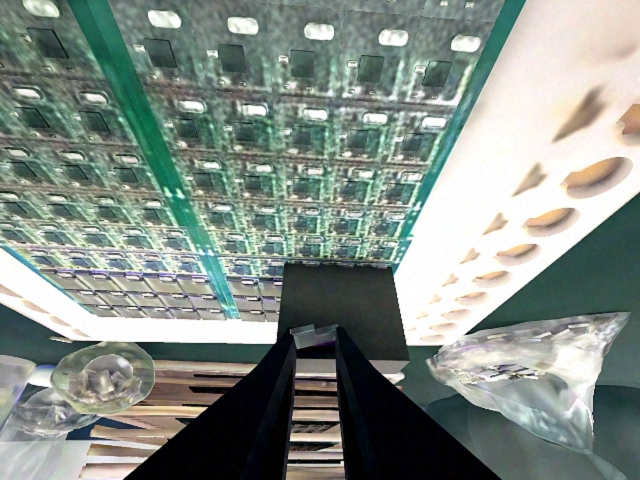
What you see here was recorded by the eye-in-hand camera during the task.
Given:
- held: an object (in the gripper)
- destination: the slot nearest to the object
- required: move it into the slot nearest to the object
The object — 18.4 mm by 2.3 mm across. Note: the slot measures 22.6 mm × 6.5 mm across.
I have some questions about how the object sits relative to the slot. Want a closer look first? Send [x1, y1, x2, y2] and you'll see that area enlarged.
[250, 300, 350, 400]
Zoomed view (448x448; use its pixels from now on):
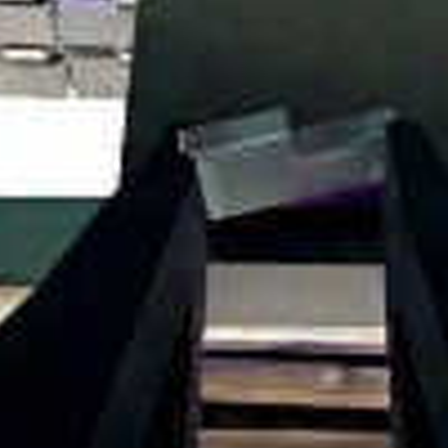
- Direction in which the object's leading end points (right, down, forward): [0.00, 0.58, 0.81]
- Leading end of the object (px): (295, 188)

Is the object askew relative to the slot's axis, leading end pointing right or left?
Right

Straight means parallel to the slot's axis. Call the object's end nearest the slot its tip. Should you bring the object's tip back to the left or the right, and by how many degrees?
The left, 3°
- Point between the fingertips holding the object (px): (295, 172)
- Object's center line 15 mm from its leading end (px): (293, 140)

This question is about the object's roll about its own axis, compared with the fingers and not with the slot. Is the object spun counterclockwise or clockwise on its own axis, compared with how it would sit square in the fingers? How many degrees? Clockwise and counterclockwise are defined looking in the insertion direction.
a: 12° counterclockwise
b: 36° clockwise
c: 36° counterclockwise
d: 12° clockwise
a
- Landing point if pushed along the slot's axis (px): (290, 226)
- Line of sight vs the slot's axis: 18°

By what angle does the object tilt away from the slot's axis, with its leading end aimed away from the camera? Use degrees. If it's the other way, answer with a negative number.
4

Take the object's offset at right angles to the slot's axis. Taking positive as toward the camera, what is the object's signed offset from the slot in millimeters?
+2.8 mm

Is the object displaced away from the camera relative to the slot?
No
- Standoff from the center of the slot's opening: 11.4 mm

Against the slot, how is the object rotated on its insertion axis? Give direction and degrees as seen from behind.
Anticlockwise 13°

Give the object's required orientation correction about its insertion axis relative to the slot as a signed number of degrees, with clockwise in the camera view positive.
13°
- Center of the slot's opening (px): (310, 202)
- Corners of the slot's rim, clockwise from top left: (203, 168), (416, 173), (420, 236), (199, 232)
